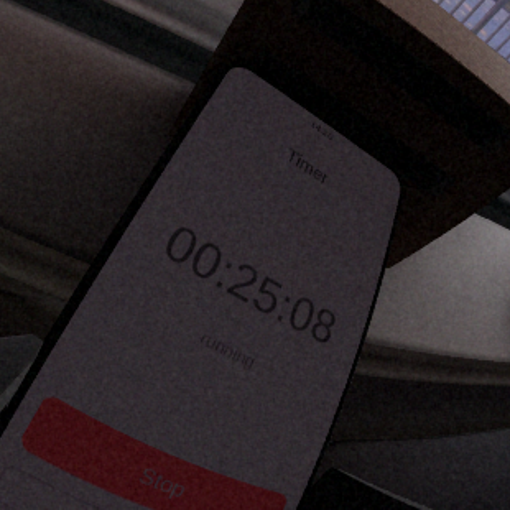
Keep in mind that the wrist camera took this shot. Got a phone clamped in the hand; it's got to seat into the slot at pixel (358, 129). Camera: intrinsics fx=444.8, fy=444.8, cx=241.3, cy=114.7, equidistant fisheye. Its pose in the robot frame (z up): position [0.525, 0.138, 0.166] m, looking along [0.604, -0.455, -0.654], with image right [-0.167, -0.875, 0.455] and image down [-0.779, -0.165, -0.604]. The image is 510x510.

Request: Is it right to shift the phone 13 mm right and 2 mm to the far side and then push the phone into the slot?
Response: Not yet. Tilt the phone's rear end 4.9° right and 9.5° to the near side, pivoting on its leading end. Twist it 2.7° counterclockwise, as seen from its rear end. Then make that move, and guide it straight in.
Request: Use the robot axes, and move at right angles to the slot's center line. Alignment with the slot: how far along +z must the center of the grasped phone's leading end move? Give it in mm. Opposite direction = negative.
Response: 4
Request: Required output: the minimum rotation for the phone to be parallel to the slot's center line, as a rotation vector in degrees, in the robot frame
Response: [5, 9, 0]
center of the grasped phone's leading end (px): [319, 123]
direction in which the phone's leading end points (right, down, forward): [0.39, -0.68, 0.62]
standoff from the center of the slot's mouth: 4 mm
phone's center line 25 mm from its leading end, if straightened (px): [303, 175]
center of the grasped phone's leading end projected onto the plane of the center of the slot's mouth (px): [321, 116]
